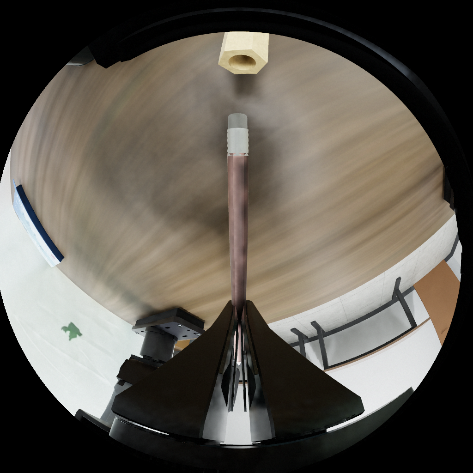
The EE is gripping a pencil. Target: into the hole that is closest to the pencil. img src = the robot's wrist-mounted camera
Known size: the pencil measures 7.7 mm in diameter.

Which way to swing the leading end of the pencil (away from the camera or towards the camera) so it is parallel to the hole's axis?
away

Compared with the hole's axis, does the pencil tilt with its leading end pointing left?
yes

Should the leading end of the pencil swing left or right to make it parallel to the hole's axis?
right

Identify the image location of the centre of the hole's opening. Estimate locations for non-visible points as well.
(242, 62)

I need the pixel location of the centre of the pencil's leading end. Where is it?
(237, 114)

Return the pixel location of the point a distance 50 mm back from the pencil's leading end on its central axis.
(238, 240)

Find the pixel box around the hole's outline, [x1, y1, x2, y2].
[228, 54, 256, 70]

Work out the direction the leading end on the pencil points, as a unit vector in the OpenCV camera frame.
[-0.01, -0.91, -0.42]

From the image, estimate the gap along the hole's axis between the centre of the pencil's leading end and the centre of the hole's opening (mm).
26.9 mm

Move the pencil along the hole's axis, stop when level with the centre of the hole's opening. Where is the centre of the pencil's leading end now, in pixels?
(243, 62)

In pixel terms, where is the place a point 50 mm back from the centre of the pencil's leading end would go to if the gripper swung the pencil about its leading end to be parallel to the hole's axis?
(225, 245)
